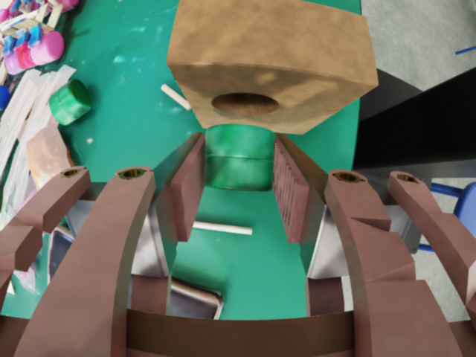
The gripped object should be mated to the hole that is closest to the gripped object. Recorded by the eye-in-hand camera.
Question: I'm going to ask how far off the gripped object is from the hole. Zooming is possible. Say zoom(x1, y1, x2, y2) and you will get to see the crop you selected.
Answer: zoom(160, 60, 320, 220)
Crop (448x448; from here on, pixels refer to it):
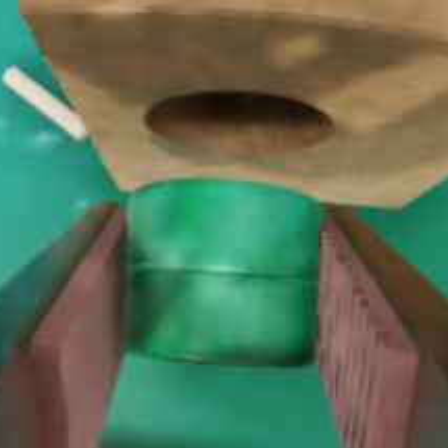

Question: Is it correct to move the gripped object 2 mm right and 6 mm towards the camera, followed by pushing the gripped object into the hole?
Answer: No. That move goes the wrong way. Shift the gripped object 2 mm right and 6 mm away from the camera. Then guide it straight in.

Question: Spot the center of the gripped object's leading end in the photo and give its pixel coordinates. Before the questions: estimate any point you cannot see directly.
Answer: [226, 198]

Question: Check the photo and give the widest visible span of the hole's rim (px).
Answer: 192

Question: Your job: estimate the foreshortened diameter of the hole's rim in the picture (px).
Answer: 61

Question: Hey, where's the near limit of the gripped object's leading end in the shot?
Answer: [226, 176]

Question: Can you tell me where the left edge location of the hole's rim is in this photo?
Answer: [144, 122]

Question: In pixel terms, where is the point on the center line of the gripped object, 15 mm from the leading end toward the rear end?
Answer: [220, 289]

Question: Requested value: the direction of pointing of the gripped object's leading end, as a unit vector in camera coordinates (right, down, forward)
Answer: [0.07, -1.00, -0.01]

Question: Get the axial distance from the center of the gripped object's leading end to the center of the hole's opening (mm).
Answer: 14

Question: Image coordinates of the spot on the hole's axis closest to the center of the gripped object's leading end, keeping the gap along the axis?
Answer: [235, 205]

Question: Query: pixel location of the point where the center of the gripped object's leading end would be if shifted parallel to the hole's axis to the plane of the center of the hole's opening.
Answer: [231, 114]

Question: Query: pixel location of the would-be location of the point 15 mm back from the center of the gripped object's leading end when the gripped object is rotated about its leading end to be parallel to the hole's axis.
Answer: [221, 289]

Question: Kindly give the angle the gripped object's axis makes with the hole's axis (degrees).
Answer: 1
